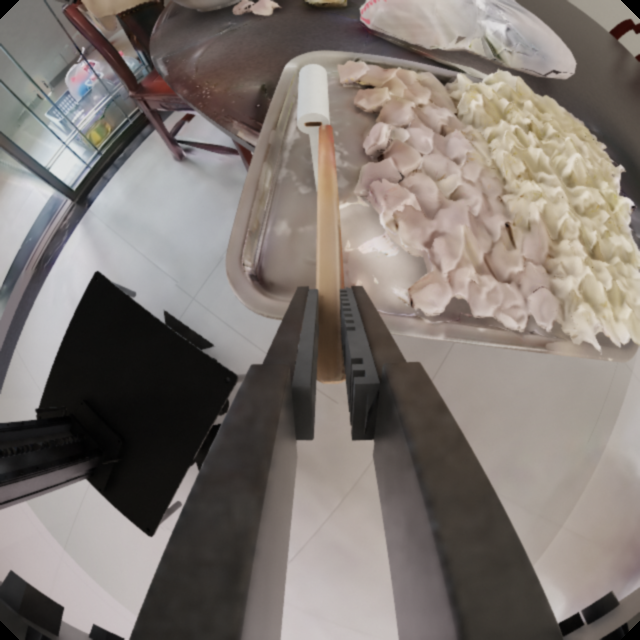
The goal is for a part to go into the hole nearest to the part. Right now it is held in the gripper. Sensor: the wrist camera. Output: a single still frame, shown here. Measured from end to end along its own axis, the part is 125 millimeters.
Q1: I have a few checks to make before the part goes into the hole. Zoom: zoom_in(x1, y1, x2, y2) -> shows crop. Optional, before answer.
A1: zoom_in(280, 110, 380, 210)
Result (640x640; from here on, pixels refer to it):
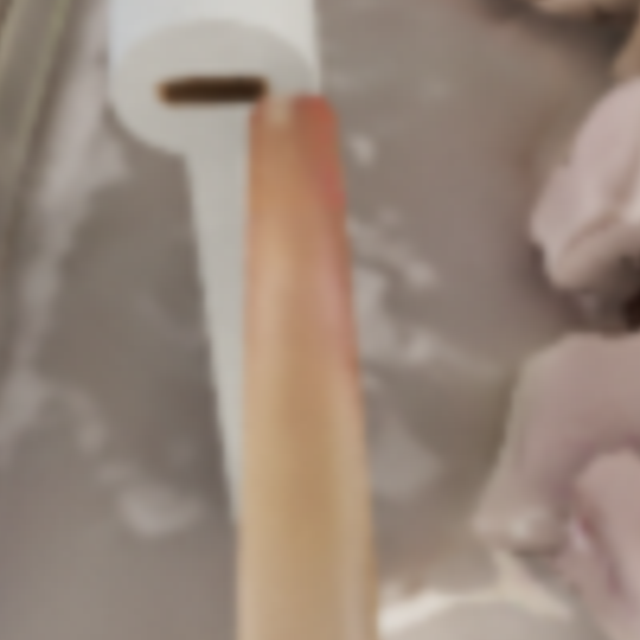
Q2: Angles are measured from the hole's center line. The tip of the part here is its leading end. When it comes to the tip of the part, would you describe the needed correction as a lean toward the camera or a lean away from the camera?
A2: Toward
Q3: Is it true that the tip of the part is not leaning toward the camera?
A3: Yes
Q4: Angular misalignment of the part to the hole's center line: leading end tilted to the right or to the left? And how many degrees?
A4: 0 deg
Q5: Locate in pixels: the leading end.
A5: (292, 103)
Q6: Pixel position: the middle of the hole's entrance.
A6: (213, 91)
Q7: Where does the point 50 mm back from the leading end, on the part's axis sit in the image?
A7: (305, 510)
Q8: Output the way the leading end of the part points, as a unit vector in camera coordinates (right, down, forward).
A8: [0.00, -0.93, 0.38]
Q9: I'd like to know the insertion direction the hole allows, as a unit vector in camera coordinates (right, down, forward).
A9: [-0.02, -0.99, 0.16]
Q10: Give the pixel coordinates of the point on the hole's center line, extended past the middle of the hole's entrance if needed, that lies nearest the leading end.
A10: (213, 105)
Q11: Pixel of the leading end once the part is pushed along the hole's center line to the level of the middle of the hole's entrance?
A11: (291, 88)
